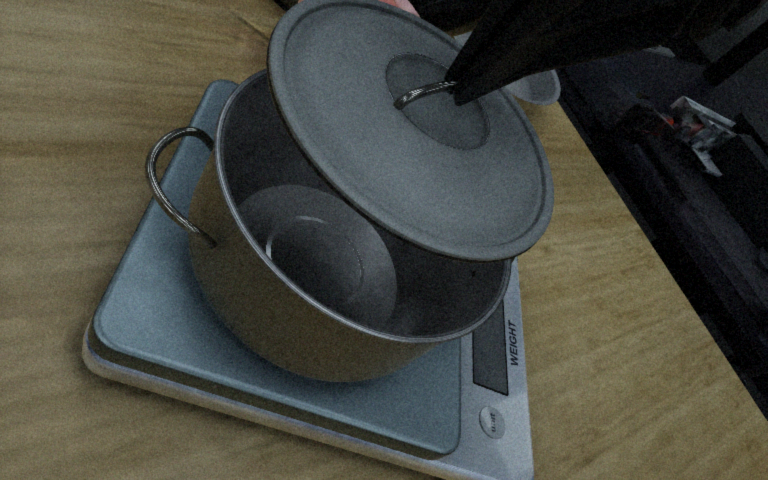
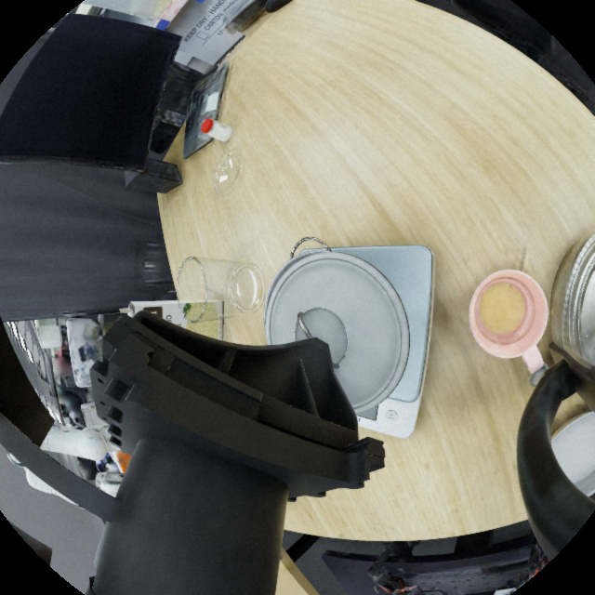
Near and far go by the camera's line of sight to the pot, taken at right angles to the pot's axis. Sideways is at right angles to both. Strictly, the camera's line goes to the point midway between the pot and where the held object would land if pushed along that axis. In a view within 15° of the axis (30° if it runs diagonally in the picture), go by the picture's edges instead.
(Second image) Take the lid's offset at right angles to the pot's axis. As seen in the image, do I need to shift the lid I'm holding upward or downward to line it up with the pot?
upward

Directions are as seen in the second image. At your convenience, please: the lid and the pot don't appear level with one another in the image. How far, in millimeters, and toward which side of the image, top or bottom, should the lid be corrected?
Toward the top, 13 mm

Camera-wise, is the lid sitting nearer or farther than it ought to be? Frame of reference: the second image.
nearer

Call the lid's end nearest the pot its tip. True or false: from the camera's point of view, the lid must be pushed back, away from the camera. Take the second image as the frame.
True
